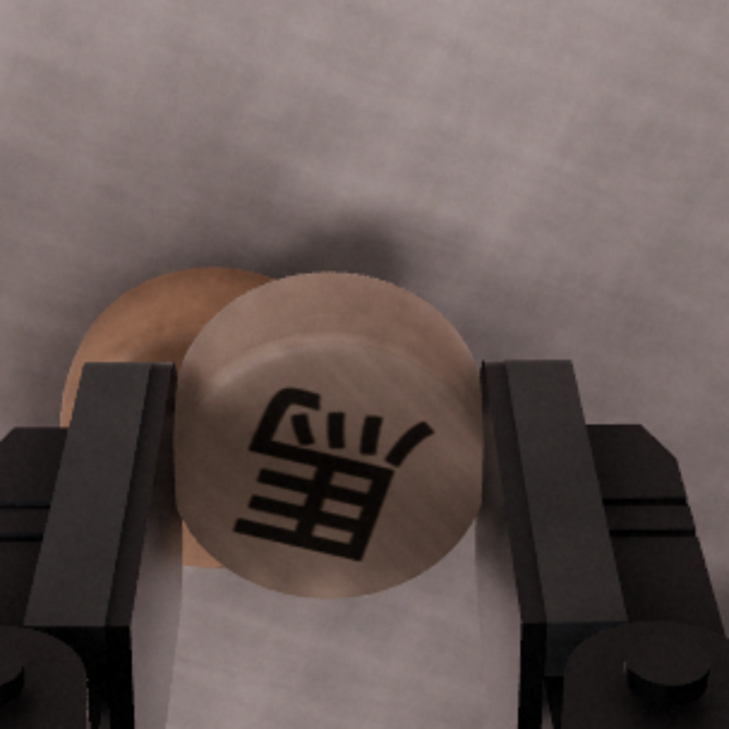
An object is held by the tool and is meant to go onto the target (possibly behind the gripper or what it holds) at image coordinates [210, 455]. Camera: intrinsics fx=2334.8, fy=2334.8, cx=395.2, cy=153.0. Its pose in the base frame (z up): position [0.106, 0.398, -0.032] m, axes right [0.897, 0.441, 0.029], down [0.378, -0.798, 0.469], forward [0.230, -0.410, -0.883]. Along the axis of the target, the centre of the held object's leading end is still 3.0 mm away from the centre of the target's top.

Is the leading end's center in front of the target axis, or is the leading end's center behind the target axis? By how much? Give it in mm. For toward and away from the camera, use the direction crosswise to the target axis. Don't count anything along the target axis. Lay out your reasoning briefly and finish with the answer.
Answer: Leading end at (329, 399), target at (210, 455)
Gap along the axis ≈ 3.0 mm
Pushed straight on, it lands at (328, 378)
Its miss has a component of 79.7 px toward the viewer
Scale that way ≈ 10.2 px/mm
Offset = 79.7 / 10.2 = 7.8 mm
=> 7.8 mm in front
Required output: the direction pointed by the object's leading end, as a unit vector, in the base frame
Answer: [0.01, -0.01, -1.00]
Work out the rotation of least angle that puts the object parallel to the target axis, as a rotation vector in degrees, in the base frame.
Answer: [1, 1, 0]
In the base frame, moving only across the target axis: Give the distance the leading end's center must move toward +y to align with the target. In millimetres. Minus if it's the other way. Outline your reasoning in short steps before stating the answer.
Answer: Move to the right ≈ -9.4 mm, along [0.92, 0.39, 0.00]
Move away from the viewer ≈ 7.8 mm, along [0.39, -0.92, 0.00]
y: -9.4 × 0.39 + 7.8 × -0.92 = -10.8 mm
=> -10.8
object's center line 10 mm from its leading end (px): (329, 472)
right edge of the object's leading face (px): (482, 404)
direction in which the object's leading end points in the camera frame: [-0.03, -0.46, 0.89]
